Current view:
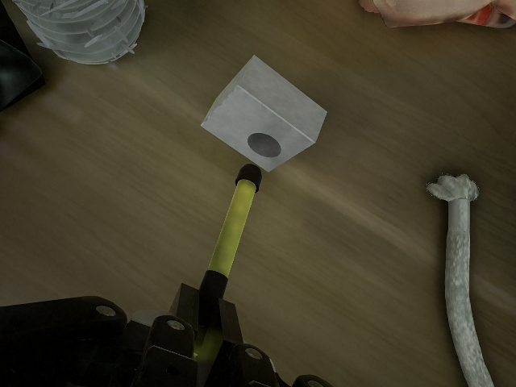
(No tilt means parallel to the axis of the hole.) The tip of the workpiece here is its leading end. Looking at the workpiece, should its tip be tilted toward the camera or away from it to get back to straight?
toward
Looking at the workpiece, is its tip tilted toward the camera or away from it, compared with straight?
away
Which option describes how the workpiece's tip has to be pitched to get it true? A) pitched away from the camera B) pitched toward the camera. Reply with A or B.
B
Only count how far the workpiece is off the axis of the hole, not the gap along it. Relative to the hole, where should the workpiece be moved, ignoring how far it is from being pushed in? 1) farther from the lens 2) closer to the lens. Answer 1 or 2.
1
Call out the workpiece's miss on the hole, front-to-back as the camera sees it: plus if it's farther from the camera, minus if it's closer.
-3 mm
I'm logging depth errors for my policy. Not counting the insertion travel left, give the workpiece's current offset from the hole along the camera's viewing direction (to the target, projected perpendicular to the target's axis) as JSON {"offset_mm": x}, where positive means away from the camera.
{"offset_mm": -3}
